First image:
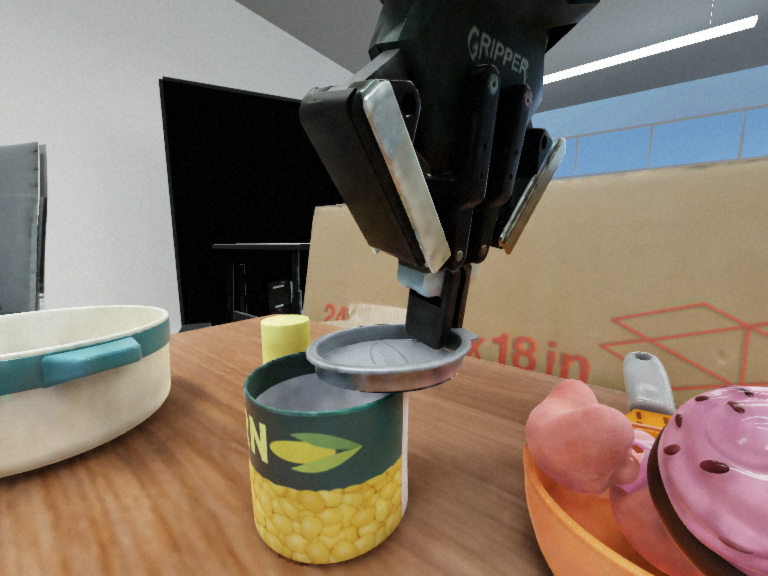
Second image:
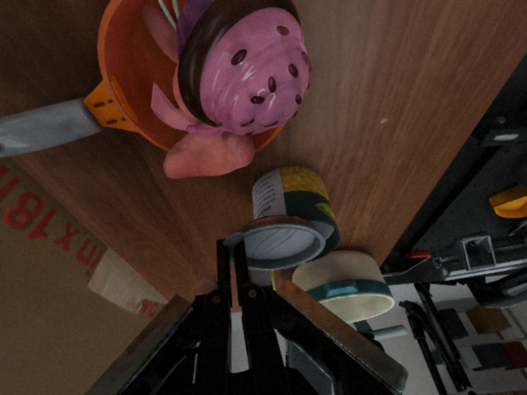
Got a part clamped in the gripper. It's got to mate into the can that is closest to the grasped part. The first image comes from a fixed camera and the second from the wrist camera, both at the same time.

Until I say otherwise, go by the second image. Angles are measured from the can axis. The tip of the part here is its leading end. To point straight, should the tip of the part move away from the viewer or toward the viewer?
away
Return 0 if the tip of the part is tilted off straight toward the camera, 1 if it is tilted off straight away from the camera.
0
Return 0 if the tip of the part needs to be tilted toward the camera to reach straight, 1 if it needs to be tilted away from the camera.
1
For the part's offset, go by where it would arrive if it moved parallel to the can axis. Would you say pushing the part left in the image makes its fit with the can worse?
Yes
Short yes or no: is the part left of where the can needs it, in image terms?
Yes
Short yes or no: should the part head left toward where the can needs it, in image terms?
No
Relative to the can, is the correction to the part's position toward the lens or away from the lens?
Away from the lens
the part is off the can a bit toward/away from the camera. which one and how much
toward, 18 mm
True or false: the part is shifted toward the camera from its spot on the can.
True
